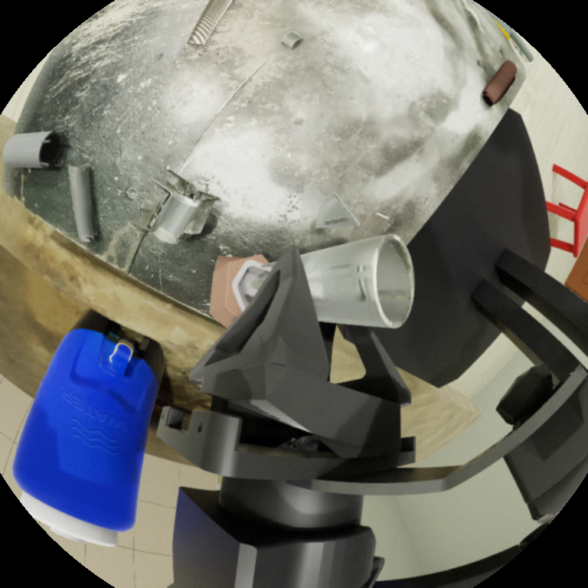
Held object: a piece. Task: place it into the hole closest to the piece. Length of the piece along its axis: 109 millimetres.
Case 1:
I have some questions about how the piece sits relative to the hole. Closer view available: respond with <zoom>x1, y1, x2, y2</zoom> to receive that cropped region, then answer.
<zoom>190, 150, 450, 410</zoom>
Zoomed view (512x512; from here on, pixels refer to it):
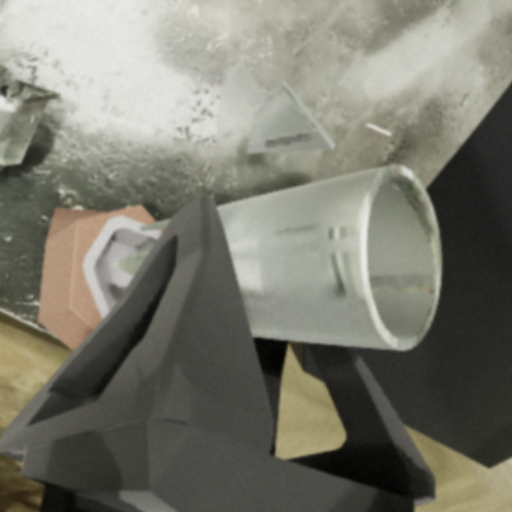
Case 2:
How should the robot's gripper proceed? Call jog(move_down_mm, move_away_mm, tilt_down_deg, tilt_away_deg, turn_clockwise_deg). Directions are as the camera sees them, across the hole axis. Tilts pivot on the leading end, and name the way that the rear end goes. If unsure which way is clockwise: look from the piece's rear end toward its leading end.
jog(-0.3, -0.2, -8, 15, 0)
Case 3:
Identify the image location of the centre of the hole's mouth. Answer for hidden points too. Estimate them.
(138, 280)
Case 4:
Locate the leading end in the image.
(152, 275)
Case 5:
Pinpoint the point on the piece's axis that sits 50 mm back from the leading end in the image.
(232, 269)
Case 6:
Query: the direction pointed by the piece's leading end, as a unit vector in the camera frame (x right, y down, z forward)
[-0.57, 0.02, 0.82]
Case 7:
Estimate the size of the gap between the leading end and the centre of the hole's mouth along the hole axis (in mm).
8.1 mm
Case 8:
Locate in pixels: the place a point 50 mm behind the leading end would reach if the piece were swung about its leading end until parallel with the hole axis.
(252, 235)
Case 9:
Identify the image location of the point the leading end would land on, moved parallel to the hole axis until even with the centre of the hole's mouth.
(139, 280)
